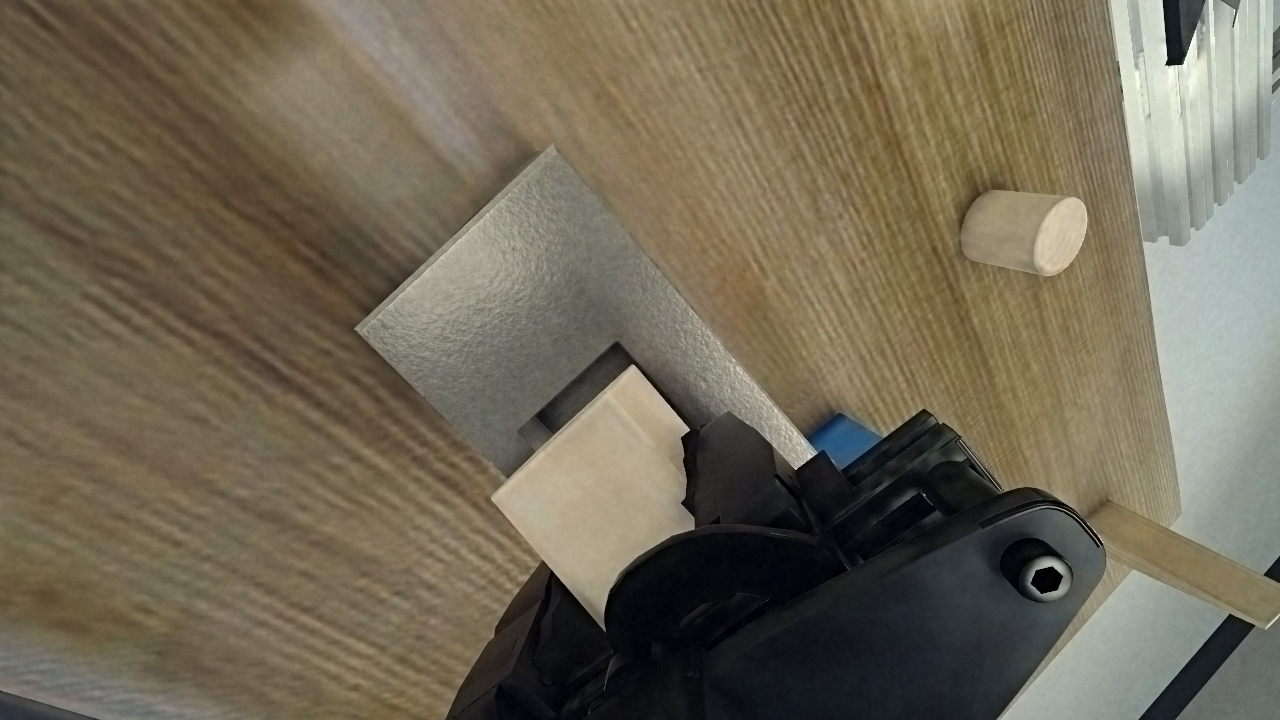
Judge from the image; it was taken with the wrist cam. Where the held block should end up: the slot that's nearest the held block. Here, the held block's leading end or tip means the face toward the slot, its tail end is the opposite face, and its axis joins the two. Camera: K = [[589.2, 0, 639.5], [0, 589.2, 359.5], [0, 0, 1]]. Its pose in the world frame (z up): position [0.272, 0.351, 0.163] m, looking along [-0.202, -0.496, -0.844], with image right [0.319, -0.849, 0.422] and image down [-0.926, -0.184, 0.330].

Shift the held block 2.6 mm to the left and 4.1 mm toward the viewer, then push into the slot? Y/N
No. Tilt the held block's tail end 10.1° to the right and 7.5° away from the viewer, pivoting on its leading end. Then make that move, and guide it straight in.

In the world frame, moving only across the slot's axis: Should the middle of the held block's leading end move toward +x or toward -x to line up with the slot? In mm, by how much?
+x, 2.3 mm

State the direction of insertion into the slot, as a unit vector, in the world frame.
[0.00, -0.40, -0.92]

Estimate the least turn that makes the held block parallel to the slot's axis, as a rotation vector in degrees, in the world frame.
[12, -1, 1]

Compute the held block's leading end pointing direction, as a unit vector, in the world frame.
[-0.03, -0.59, -0.81]
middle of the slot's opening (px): (657, 483)
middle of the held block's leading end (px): (674, 511)
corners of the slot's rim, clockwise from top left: (513, 428), (616, 339), (791, 533), (693, 610)
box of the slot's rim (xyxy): [513, 339, 791, 610]
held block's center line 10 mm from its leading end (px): (670, 530)
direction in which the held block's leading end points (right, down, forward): [0.15, -0.13, 0.98]
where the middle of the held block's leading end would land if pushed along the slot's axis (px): (671, 496)
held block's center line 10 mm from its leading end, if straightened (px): (679, 535)
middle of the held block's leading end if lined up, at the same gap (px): (659, 497)
